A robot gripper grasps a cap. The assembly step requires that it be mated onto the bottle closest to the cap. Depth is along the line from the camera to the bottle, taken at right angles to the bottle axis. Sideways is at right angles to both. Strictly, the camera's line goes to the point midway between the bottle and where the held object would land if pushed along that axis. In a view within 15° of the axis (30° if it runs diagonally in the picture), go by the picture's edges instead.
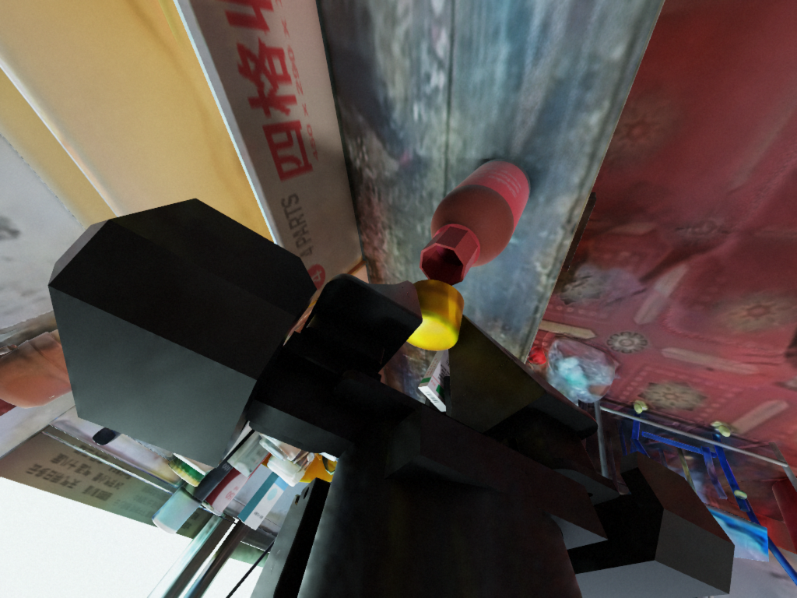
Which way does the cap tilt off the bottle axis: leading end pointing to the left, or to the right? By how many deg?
14° left

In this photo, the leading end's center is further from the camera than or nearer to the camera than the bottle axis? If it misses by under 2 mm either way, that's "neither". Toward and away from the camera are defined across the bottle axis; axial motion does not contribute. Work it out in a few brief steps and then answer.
Leading end at (435, 298), bottle at (441, 266)
Gap along the axis ≈ 7.5 mm
Pushed straight on, it lands at (440, 291)
Its miss has a component of 21.5 px further from the camera
Scale that way ≈ 1.33 px/mm
Offset = 21.5 / 1.33 = 16.2 mm
=> Further

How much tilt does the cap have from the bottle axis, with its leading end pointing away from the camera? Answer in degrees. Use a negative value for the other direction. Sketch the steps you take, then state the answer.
Leading end at (435, 298)
20 mm back along its center line: (427, 325)
If it were straight, that would be at (421, 319)
The difference has a component of 1.6 px further from the camera
At about 1.21 px/mm, that's 1.6 / 1.21 = 1.3 mm
Its back end leans asin(1.3 / 20) = 4° that way, so its leading end points nearer to the camera
=> -4
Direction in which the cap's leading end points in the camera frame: [0.29, -0.73, 0.61]
